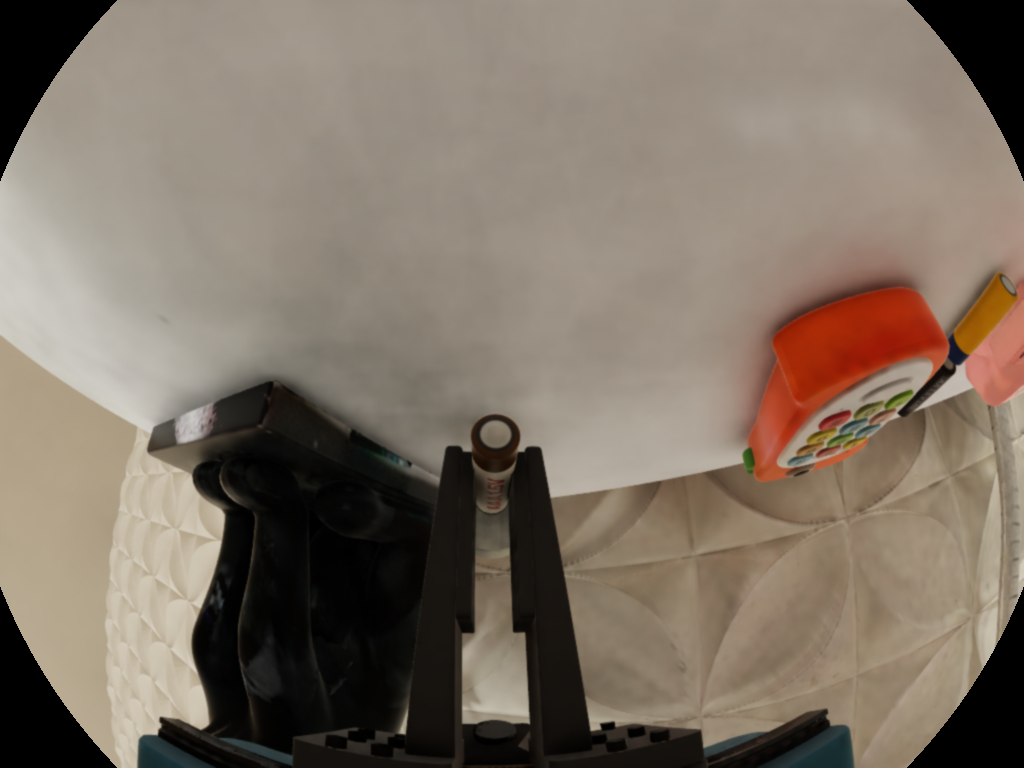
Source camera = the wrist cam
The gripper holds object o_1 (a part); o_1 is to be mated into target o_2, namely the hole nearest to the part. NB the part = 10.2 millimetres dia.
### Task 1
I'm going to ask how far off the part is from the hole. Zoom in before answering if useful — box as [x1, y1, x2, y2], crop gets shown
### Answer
[440, 440, 550, 550]
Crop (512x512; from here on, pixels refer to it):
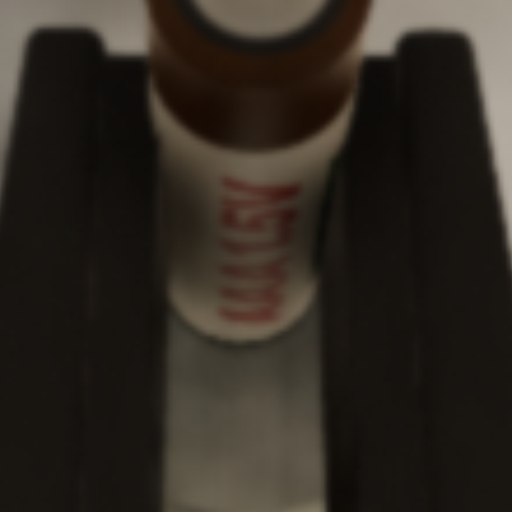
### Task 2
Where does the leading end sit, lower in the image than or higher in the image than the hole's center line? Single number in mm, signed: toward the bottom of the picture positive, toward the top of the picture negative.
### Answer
1.7
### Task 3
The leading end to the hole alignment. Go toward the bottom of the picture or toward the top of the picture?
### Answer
up
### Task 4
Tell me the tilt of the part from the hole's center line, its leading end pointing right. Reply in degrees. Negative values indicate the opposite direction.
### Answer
-1
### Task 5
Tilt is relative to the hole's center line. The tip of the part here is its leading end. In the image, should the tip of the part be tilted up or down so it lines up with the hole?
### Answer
up
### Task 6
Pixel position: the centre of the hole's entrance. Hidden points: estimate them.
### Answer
(240, 270)
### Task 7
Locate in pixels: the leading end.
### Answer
(240, 269)
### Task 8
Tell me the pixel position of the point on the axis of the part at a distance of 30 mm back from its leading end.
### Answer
(251, 90)
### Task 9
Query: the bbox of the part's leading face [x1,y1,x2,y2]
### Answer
[162, 196, 318, 343]
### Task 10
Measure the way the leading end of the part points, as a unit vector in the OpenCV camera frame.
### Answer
[-0.07, 0.57, 0.82]
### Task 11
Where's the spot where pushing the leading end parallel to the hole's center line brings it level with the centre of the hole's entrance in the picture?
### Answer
(240, 294)
